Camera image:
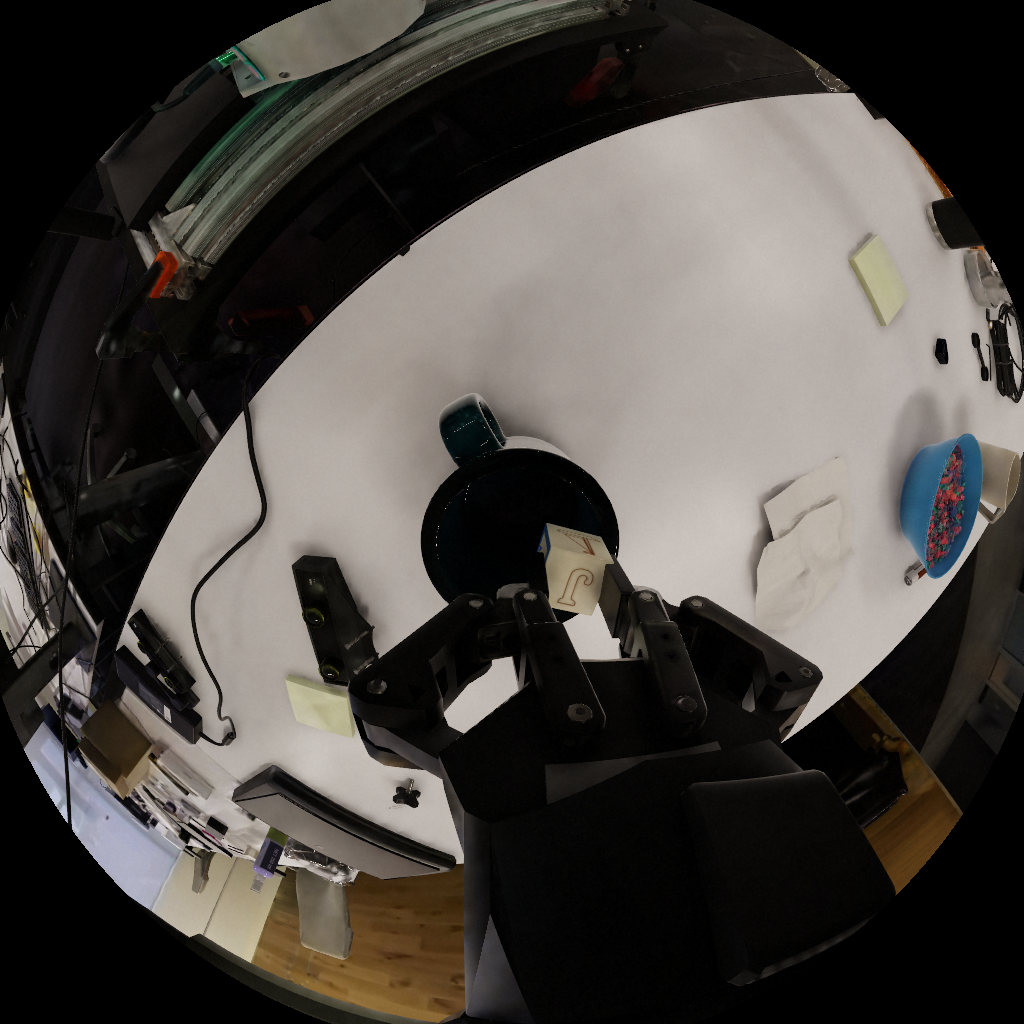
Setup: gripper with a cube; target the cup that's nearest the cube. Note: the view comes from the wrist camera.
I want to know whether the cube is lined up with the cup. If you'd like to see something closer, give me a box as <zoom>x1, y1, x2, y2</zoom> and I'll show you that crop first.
<zoom>350, 300, 790, 740</zoom>
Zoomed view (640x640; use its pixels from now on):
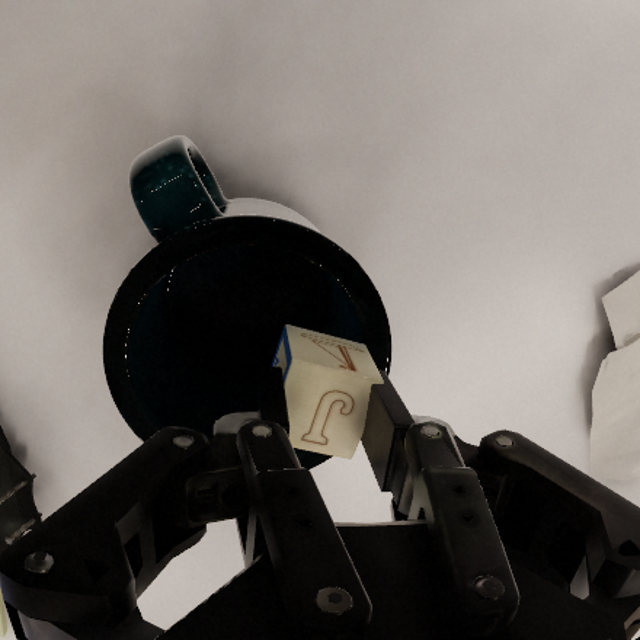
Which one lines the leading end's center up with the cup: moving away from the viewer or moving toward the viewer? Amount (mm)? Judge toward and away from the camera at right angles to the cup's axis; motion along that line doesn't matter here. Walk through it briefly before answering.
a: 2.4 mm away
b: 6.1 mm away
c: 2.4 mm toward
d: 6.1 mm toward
Leading end at (313, 371), cup at (247, 364)
Gap along the axis ≈ 0.6 mm
Pushed straight in, it lands at (312, 370)
Its miss has a component of 15.8 px away from the viewer
Scale that way ≈ 2.59 px/mm
Offset = 15.8 / 2.59 = 6.1 mm
Final answer: d
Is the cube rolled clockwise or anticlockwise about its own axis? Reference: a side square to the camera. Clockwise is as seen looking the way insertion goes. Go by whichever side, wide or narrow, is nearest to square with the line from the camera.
clockwise
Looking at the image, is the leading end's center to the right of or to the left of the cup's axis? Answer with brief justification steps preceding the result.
Leading end at (313, 371), cup at (247, 364)
Gap along the axis ≈ 0.6 mm
Pushed straight in, it lands at (312, 370)
Its miss has a component of 63.6 px to the right
Scale that way ≈ 2.86 px/mm
Offset = 63.6 / 2.86 = 22.2 mm
Final answer: right
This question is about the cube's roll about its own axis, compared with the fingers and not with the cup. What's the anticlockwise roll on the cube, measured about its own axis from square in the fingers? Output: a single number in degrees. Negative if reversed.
-13
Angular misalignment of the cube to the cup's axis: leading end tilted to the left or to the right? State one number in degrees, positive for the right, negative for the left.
1
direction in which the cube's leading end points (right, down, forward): [0.02, -0.32, 0.95]
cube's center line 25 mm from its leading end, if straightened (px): (322, 404)
